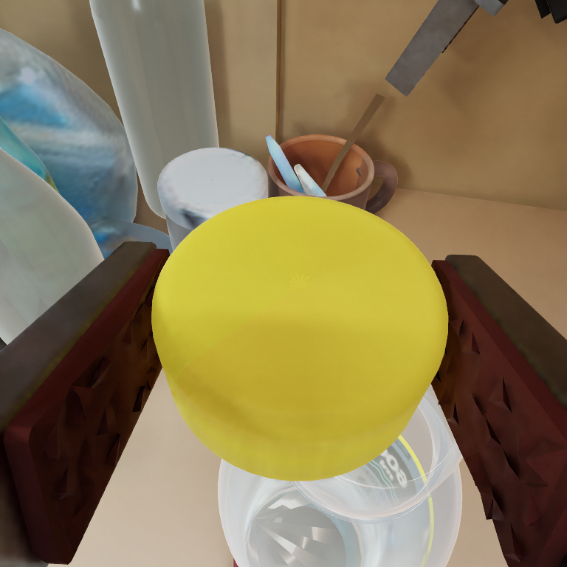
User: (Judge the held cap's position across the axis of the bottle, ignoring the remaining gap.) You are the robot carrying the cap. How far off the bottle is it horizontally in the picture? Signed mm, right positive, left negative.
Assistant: -15 mm
